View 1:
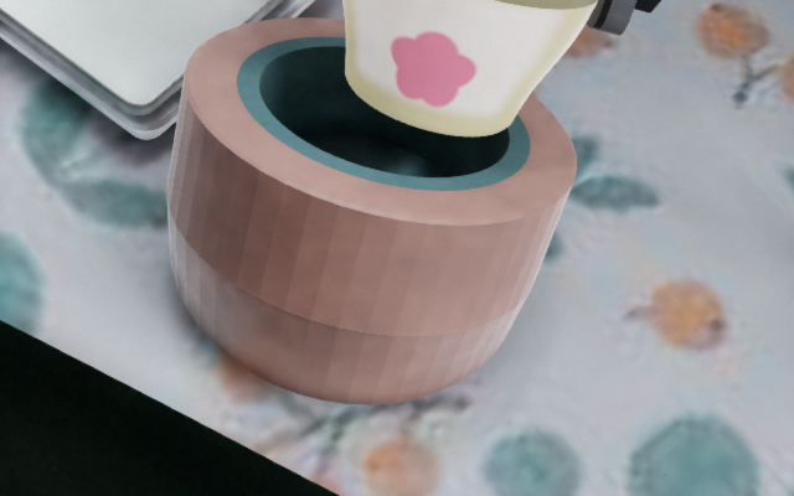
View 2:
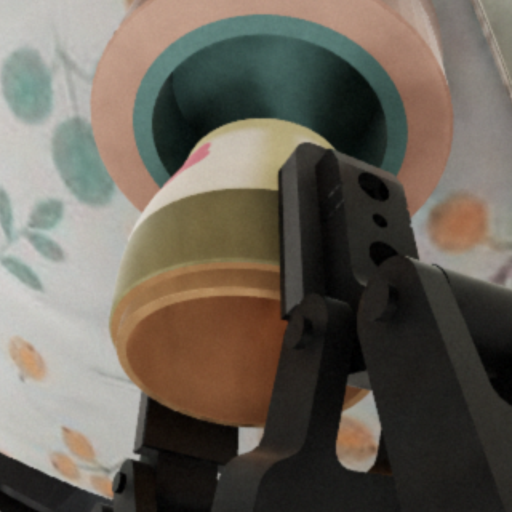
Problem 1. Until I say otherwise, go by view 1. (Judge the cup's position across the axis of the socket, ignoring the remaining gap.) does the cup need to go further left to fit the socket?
yes
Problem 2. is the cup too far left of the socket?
no
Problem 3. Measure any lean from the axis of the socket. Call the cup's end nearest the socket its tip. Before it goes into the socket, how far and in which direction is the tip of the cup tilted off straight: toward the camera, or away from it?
3° toward the camera
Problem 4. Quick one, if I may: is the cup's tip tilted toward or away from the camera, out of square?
Toward
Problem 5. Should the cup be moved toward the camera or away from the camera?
toward the camera
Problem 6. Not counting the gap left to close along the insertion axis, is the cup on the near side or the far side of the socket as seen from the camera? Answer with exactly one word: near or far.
far
